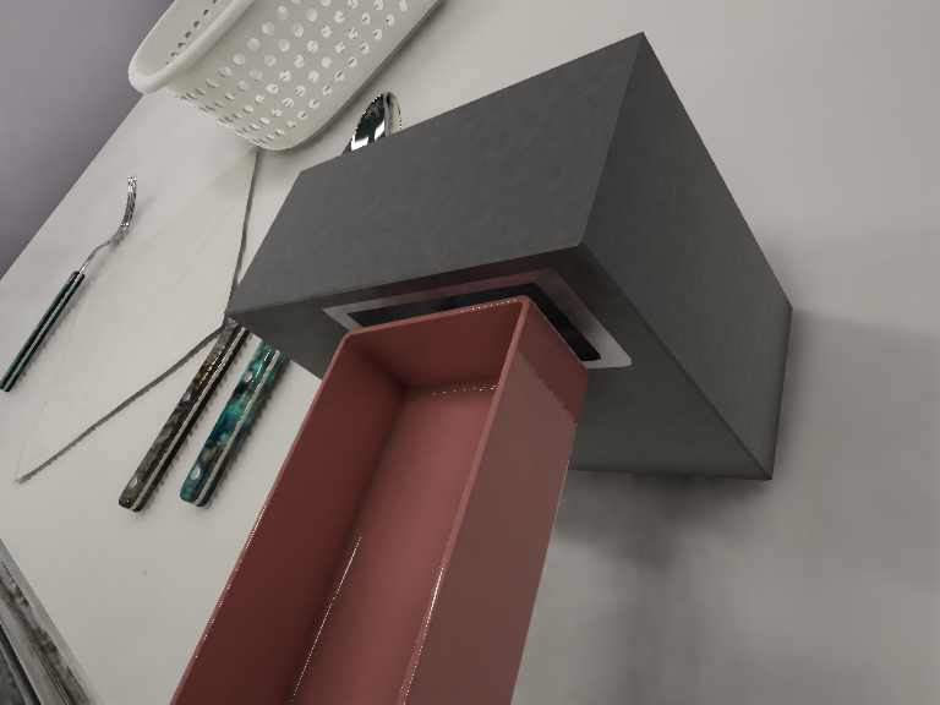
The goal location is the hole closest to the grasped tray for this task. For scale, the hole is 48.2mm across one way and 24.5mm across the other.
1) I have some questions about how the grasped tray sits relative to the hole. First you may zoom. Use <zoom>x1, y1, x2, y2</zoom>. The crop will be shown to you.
<zoom>220, 125, 800, 705</zoom>
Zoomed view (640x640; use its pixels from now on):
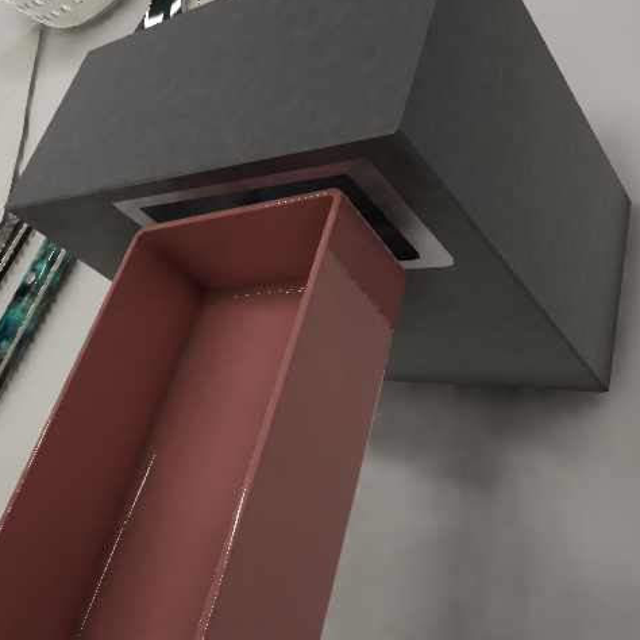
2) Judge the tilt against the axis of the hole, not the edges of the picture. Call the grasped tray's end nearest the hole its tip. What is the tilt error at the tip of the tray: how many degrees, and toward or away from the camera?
5° away from the camera
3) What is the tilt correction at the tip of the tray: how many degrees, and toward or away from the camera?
5° toward the camera
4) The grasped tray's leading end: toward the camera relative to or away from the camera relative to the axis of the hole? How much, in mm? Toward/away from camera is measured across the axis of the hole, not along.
Away, 0.2 mm
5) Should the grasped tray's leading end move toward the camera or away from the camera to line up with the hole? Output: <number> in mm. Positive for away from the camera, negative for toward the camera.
-0.2
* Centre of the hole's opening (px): (273, 232)
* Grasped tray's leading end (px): (267, 246)
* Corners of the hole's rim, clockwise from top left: (138, 208), (346, 173), (426, 259), (221, 273)
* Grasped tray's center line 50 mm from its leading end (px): (165, 532)
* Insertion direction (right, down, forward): [0.30, -0.85, 0.43]
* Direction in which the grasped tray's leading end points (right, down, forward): [0.29, -0.81, 0.51]
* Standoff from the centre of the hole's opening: 2.8 mm
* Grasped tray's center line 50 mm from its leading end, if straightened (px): (165, 535)
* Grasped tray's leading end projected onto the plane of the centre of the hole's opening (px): (272, 232)
